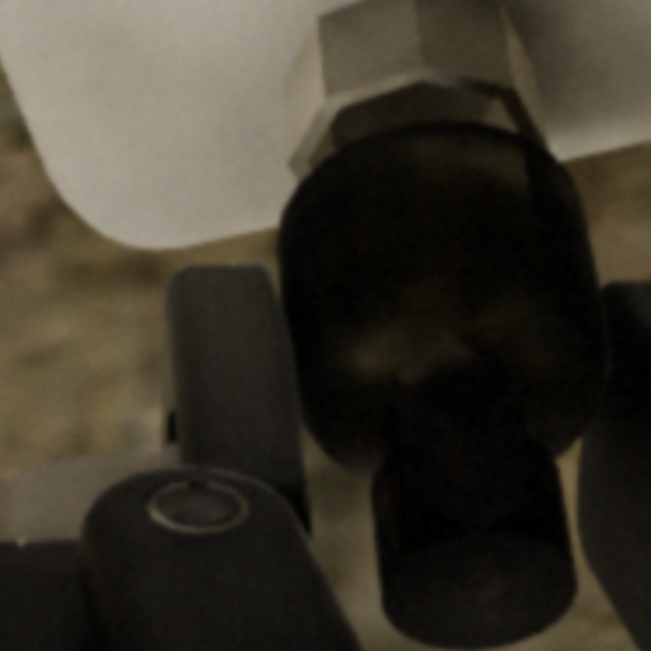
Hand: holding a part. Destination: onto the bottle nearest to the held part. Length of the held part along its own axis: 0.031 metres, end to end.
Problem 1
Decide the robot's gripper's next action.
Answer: Tilt the part's tail end 2° nearer to the camera, pivoting on its leading end. Shift the part 2 mm nearer to the camera. Then slide it straight on.
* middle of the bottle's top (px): [418, 157]
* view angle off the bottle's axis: 48°
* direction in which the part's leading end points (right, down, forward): [-0.04, -0.71, 0.70]
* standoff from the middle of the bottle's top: 6 mm
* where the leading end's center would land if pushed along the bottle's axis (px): [422, 173]
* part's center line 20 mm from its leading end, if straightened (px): [459, 456]
